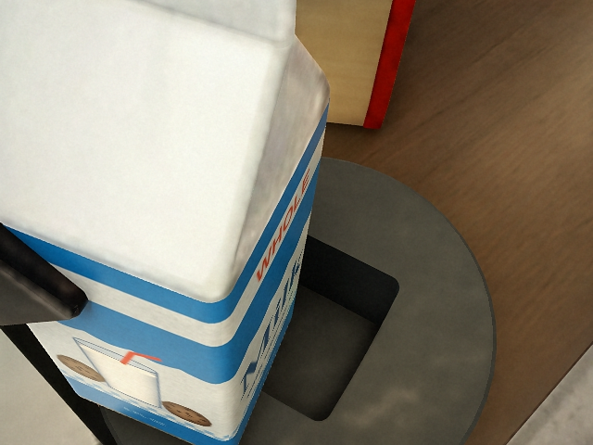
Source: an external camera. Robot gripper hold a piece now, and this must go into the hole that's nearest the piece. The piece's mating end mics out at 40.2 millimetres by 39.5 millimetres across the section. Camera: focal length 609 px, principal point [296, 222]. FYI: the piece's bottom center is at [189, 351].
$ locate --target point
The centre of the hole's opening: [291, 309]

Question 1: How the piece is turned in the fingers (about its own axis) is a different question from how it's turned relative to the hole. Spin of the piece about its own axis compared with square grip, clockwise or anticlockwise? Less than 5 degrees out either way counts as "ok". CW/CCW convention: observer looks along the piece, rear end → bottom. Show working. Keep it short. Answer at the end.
Across its bottom, its midline runs from [116, 322] to [265, 382]
Square in the fingers, that would run from [114, 324] to [266, 380]
So it's rolled about 2° clockwise
Final answer: ok
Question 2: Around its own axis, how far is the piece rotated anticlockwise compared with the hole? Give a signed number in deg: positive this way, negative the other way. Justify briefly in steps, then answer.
Across its bottom, its midline runs from [116, 322] to [265, 382]
Matched to the hole, that would run from [124, 310] to [258, 395]
So it's rolled about 10° anticlockwise
Final answer: 10
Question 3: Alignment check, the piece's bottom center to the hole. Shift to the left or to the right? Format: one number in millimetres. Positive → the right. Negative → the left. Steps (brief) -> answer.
Bottom at [189, 351], hole at [291, 309]
Gap along the axis ≈ 4.2 mm
Pushed straight in, it lands at [192, 358]
Its miss has a component of 107.9 px to the left
Scale that way ≈ 4.06 px/mm
Offset = 107.9 / 4.06 = 26.6 mm
Final answer: 26.6
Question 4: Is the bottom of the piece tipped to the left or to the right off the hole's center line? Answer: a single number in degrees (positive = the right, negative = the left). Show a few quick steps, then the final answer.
Bottom at [189, 351]
50 mm back along its center line: [169, 238]
If it were straight, that would be at [136, 241]
The difference has a component of 33.2 px to the right
At about 6.02 px/mm, that's 33.2 / 6.02 = 5.5 mm
Its rear end leans asin(5.5 / 50) = 6° that way, so its bottom points to the left
Final answer: -6
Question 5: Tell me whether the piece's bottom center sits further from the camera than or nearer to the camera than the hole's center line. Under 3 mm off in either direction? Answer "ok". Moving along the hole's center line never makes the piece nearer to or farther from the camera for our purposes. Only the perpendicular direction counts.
nearer
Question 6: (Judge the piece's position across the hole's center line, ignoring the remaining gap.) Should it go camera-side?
No.
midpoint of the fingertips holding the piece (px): [128, 200]
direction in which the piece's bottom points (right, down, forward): [-0.08, 0.56, 0.82]
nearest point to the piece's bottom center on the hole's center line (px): [290, 302]
